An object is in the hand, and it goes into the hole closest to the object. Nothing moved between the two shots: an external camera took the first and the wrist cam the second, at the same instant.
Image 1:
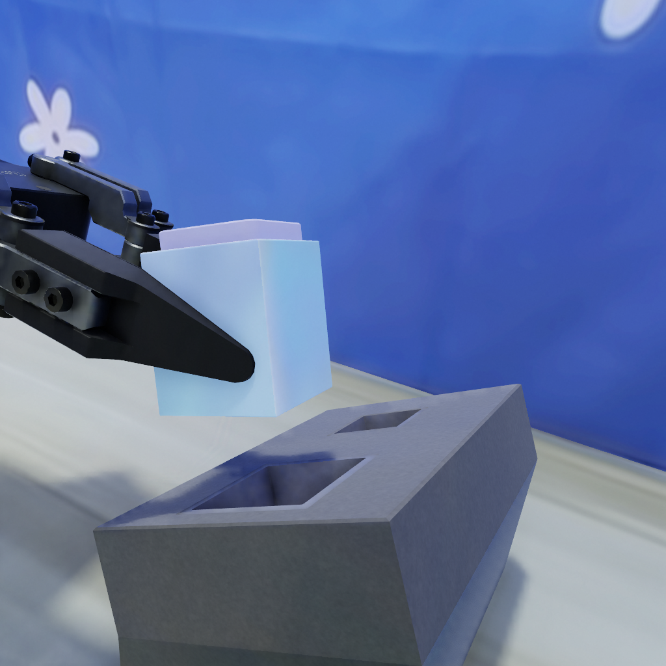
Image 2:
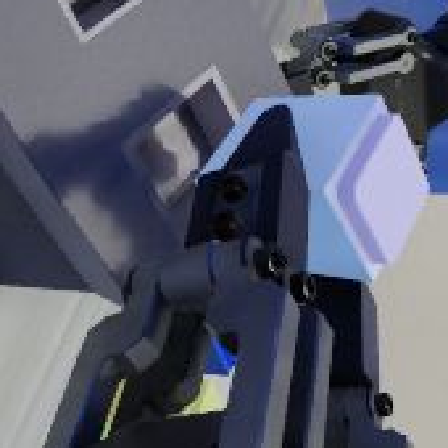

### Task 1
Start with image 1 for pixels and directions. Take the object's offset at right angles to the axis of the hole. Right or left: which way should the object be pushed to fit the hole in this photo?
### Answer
It should be pushed to the right.
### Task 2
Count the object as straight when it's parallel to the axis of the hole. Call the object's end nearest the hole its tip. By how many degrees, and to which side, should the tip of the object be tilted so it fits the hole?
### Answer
6.8° to the right
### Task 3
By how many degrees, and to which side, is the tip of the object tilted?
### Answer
6.8° to the left
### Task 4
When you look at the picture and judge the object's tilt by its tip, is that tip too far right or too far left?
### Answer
The tip is too far left.
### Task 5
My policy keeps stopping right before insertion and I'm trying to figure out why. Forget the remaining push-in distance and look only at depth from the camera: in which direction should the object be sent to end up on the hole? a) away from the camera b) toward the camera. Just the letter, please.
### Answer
a
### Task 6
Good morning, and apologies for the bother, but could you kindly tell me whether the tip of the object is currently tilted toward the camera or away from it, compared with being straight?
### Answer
Away
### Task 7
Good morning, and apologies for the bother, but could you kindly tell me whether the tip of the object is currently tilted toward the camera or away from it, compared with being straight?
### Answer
Away
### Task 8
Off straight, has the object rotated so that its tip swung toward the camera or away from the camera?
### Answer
Away from the camera
